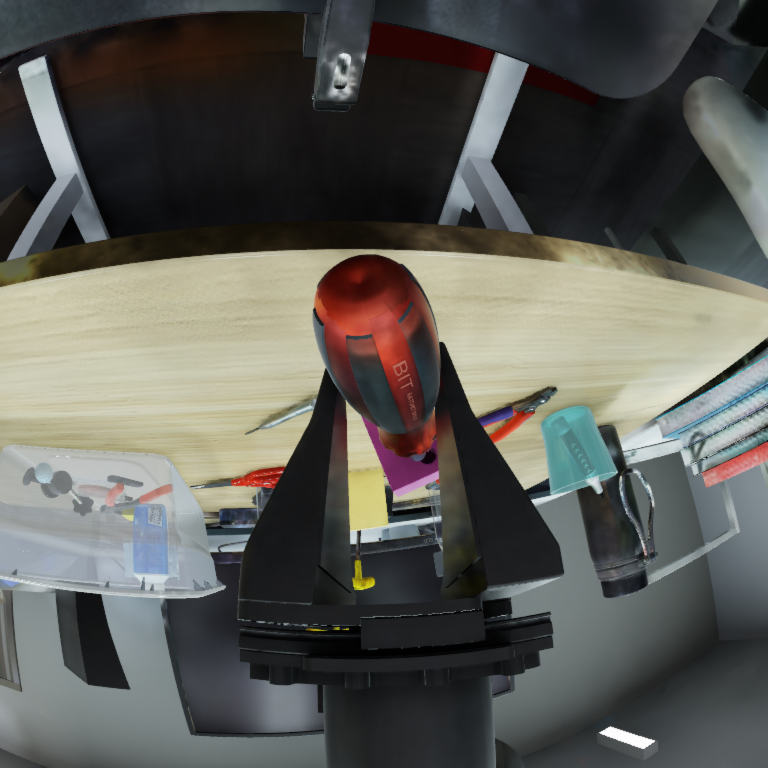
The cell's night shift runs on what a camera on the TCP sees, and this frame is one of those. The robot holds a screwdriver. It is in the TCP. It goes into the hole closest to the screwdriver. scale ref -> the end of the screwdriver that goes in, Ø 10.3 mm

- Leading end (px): (417, 452)
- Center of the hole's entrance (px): (427, 455)
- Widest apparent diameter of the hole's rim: 18 px
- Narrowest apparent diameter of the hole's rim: 17 px
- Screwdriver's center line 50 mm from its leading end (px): (409, 428)
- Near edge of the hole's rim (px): (430, 463)
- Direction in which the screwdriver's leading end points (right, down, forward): [0.15, 0.39, 0.91]
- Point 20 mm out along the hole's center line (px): (424, 446)
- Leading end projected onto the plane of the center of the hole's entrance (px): (419, 458)
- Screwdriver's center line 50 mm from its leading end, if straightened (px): (405, 425)
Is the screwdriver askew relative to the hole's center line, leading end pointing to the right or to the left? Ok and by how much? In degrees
Left, 1 degree
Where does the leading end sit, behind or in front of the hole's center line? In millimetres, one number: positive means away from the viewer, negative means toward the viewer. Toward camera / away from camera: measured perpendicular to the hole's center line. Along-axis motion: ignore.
-0.3
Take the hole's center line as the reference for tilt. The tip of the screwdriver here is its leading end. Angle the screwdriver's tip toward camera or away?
toward
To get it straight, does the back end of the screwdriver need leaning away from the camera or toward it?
Away from the camera
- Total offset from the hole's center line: 5.2 mm
